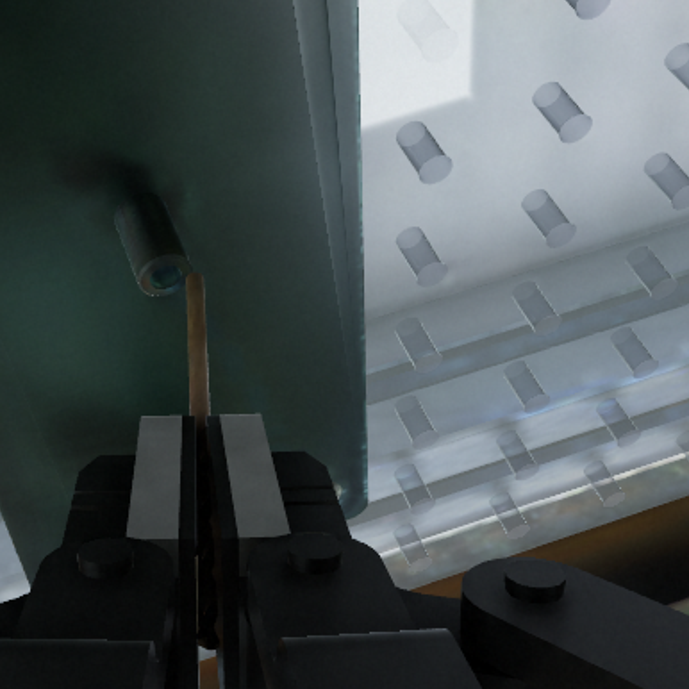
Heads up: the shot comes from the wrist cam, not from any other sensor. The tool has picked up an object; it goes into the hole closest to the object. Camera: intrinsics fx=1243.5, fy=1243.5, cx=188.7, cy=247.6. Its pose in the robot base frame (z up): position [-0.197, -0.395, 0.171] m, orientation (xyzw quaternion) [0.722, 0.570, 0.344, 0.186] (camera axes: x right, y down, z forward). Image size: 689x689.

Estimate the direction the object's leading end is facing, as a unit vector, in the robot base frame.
[0.12, 0.25, -0.96]
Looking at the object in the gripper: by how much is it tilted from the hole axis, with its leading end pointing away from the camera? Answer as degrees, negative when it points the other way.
9
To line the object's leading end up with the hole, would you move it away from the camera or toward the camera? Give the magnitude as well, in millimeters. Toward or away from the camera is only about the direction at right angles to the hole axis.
1.6 mm toward
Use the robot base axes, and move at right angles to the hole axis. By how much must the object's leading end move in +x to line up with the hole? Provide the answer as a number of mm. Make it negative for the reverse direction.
-1.1
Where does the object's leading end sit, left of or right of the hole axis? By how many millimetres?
3.8 mm right
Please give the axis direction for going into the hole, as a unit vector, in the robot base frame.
[0.00, 0.00, -1.00]
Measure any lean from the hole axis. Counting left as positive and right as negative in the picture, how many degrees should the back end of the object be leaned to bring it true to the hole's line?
-13°
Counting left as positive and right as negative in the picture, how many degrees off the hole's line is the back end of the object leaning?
13°
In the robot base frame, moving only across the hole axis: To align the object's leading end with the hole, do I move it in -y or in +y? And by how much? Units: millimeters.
4.0 mm -y
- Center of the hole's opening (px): (165,277)
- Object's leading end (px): (194,277)
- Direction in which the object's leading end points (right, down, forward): [-0.02, -0.62, 0.78]
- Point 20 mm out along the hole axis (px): (207,382)
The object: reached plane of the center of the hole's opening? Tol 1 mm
Yes
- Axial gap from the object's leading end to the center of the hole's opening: 0.7 mm
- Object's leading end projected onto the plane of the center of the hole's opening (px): (193,274)
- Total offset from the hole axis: 4.1 mm
